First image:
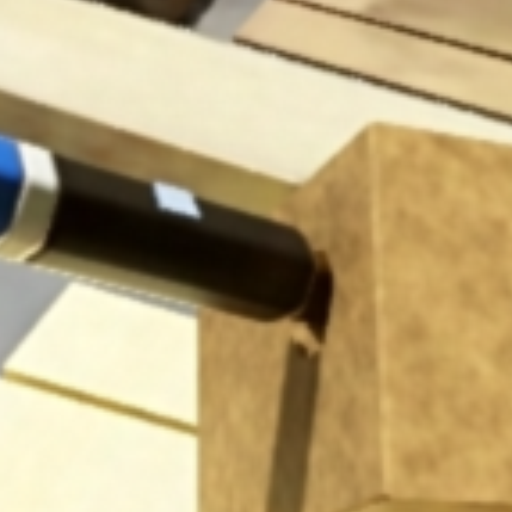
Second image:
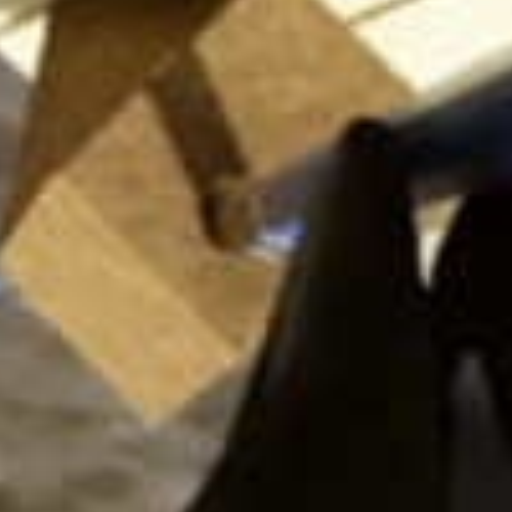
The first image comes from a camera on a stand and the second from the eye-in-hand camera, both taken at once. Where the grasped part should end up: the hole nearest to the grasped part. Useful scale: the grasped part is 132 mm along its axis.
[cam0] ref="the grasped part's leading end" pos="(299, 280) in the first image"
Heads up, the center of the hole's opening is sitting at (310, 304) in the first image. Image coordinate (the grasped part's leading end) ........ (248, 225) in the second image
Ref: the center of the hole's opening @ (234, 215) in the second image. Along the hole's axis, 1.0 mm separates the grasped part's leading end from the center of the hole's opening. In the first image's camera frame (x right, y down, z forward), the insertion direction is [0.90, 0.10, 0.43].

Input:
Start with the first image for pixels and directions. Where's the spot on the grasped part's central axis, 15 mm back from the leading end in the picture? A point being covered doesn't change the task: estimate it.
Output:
(133, 234)

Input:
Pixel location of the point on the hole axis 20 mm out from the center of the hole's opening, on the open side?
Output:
(61, 276)

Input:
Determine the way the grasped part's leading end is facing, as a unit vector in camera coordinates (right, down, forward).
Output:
[0.78, 0.21, 0.59]

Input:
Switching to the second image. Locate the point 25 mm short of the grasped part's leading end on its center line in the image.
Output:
(292, 206)

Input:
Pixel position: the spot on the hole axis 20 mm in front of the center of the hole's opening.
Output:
(288, 161)

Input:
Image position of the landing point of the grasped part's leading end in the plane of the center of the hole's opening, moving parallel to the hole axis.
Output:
(245, 228)

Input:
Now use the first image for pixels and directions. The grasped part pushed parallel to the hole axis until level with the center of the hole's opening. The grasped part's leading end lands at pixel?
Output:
(311, 281)

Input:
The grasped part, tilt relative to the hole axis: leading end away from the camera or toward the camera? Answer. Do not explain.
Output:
away

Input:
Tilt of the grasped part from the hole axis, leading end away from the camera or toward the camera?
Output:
away
